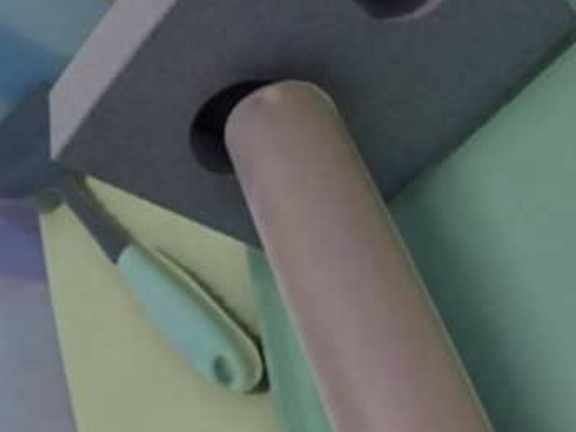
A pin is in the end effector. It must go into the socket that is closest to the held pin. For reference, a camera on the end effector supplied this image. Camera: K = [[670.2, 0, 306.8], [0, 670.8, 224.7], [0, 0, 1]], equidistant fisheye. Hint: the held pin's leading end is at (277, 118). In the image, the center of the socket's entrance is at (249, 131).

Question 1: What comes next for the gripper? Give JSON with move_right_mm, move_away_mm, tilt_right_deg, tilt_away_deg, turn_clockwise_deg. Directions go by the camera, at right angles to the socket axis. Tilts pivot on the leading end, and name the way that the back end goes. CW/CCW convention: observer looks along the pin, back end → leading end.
{"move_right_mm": -8.4, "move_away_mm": 3.6, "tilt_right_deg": 2, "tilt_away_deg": -11, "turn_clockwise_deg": 0}
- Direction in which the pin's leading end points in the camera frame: [-0.33, -0.80, 0.50]
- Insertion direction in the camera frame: [-0.31, -0.68, 0.66]
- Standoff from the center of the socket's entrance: 4.0 mm
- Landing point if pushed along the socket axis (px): (273, 109)
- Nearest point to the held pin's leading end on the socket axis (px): (253, 140)
